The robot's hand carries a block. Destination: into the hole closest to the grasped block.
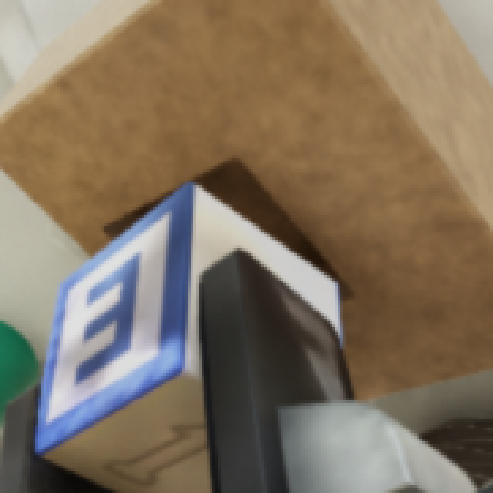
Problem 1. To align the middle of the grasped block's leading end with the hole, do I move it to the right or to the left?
Right
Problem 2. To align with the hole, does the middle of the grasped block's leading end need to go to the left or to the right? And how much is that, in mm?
3 mm right
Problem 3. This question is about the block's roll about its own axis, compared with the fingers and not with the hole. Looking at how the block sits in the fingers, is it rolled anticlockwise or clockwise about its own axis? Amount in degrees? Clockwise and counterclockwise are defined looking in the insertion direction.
6 degrees anticlockwise
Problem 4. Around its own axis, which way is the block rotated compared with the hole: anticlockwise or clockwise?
Anticlockwise
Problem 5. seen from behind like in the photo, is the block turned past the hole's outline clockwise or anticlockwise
anticlockwise
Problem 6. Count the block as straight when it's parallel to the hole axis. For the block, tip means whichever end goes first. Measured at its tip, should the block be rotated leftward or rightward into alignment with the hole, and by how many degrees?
Rightward, 16°
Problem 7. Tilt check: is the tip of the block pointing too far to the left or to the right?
left
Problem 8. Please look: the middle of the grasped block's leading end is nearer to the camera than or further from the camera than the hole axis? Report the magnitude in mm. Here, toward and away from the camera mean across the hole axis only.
7 mm nearer
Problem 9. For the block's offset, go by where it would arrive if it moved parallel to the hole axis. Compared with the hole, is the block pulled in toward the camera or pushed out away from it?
Pulled in
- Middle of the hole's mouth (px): [225, 261]
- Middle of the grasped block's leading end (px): [197, 282]
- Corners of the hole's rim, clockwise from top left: [100, 228], [236, 155], [356, 296], [216, 344]
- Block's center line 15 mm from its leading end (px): [193, 365]
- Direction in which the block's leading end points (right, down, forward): [0.05, -0.80, 0.60]
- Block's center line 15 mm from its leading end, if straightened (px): [164, 357]
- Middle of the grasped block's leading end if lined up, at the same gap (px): [201, 316]
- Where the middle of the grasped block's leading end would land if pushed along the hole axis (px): [221, 227]
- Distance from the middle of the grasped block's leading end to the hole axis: 7 mm
